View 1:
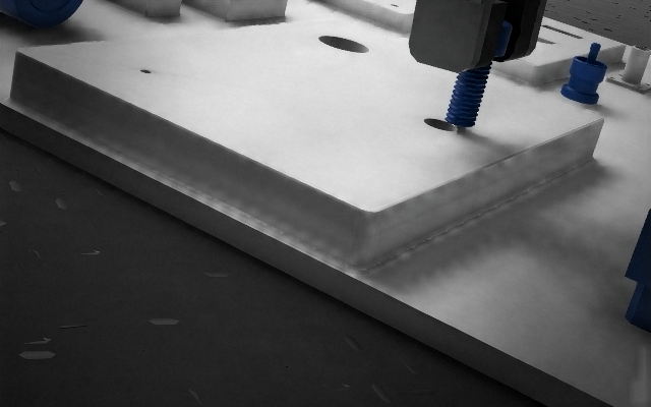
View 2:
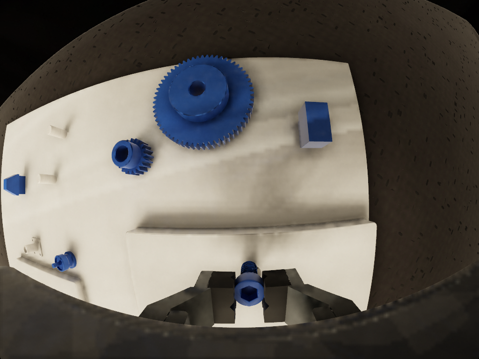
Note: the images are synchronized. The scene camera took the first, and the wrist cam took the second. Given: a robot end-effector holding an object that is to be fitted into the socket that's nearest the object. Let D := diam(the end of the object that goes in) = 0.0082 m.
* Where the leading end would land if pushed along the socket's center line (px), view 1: (457, 129)
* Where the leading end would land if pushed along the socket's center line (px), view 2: (249, 266)

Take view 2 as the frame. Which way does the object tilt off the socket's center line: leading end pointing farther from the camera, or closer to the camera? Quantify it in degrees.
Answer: Closer, 1°

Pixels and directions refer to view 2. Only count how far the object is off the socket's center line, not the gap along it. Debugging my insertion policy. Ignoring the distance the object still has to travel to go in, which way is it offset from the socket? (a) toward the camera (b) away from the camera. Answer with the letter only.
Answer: a

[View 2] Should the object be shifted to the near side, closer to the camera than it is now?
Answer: No

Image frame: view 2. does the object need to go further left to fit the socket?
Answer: no

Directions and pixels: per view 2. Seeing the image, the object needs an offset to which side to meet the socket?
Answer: The right
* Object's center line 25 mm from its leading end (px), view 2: (249, 289)
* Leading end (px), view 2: (249, 267)
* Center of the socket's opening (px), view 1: (440, 124)
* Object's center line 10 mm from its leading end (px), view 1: (469, 87)
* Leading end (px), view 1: (459, 122)
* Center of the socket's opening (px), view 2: (252, 273)

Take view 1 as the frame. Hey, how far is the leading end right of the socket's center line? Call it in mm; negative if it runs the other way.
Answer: 4.6

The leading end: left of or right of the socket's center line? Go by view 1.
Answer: Right
